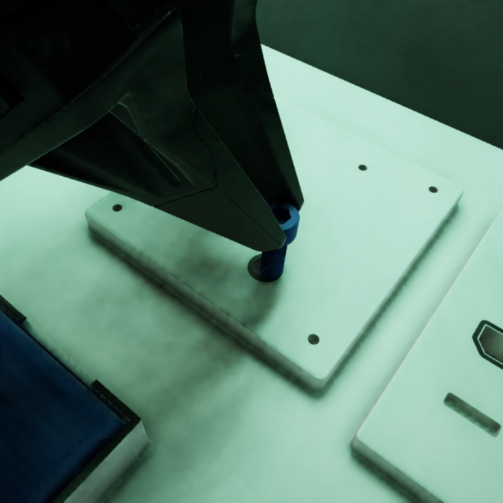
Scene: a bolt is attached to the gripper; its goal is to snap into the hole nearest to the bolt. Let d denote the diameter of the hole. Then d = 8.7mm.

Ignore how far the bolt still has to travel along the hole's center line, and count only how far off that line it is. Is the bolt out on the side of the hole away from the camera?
No
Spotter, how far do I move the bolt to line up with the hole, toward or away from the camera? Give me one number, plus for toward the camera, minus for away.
-1.2 mm
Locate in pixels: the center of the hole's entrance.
(265, 267)
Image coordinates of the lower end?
(271, 269)
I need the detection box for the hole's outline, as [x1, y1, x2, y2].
[253, 257, 277, 277]
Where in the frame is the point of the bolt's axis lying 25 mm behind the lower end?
(278, 222)
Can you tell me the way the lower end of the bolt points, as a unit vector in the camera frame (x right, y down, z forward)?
[-0.05, 0.62, 0.78]
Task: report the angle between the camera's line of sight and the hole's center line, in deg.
37 deg
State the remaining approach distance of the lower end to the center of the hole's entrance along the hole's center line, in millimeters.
0.9 mm
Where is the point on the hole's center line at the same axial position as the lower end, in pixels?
(265, 266)
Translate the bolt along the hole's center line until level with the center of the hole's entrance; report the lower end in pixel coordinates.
(271, 270)
